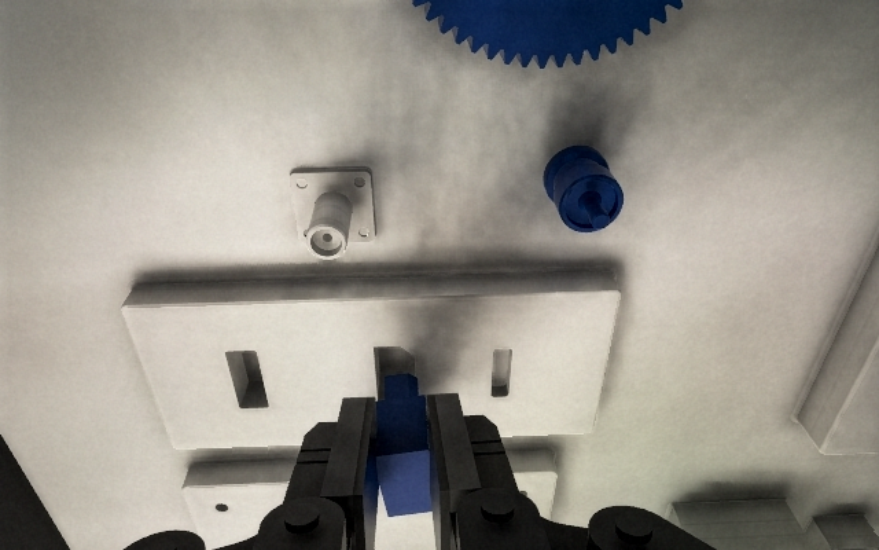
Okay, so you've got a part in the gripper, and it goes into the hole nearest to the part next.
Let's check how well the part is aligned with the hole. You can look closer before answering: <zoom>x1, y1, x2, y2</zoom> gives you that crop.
<zoom>300, 310, 500, 510</zoom>
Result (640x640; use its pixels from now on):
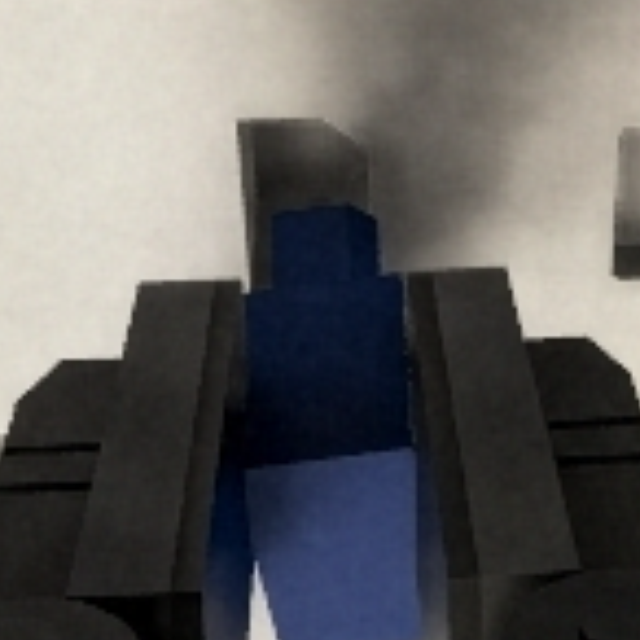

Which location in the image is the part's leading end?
(339, 281)

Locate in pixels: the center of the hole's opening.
(306, 208)

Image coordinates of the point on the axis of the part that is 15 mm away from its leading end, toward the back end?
(342, 430)

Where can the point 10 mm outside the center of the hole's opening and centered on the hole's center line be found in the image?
(304, 300)

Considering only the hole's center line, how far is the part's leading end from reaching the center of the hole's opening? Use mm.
3.4 mm

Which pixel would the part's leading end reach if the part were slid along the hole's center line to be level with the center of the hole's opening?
(339, 251)

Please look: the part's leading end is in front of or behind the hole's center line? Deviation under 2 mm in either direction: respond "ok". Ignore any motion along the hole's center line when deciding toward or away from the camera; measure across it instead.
Behind

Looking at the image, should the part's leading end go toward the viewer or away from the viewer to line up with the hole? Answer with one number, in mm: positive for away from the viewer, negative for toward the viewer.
-4.7
